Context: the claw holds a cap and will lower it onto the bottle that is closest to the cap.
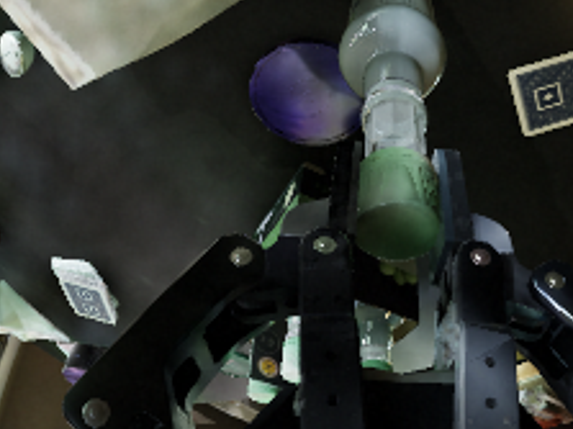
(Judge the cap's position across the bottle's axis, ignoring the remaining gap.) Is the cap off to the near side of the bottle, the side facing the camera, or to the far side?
near
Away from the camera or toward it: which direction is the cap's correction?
Away from the camera.
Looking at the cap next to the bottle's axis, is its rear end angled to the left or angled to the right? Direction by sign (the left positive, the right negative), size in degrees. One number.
1
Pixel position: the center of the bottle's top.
(395, 155)
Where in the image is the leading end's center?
(396, 178)
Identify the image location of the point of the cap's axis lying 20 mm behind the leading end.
(397, 227)
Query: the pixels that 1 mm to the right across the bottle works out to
3.0
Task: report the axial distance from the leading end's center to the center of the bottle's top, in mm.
15.3 mm
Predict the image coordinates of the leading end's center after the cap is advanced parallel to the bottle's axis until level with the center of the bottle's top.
(395, 146)
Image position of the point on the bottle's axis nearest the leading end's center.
(396, 187)
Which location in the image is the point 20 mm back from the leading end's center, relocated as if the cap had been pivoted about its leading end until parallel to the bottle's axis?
(397, 227)
